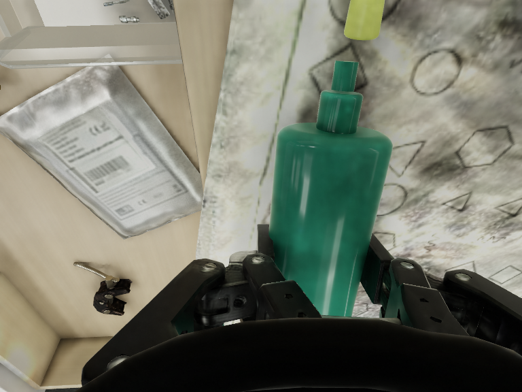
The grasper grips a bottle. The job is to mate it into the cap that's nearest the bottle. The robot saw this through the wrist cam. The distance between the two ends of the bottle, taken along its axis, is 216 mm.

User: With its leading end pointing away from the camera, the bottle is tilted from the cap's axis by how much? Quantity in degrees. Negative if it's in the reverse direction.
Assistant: +16

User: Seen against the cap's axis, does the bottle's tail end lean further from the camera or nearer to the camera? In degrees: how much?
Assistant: Nearer, 16 degrees

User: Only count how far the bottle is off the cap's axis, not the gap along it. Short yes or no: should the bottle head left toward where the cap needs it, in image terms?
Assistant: No
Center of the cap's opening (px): (360,36)
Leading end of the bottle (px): (346,61)
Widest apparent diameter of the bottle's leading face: 24 px
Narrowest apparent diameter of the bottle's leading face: 1 px
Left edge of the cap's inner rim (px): (346,35)
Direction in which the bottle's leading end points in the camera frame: [0.06, -0.90, -0.43]
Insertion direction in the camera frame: [0.00, -0.76, -0.65]
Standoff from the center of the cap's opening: 8.8 mm
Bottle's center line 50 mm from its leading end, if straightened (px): (328,171)
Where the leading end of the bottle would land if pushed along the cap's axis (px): (351,35)
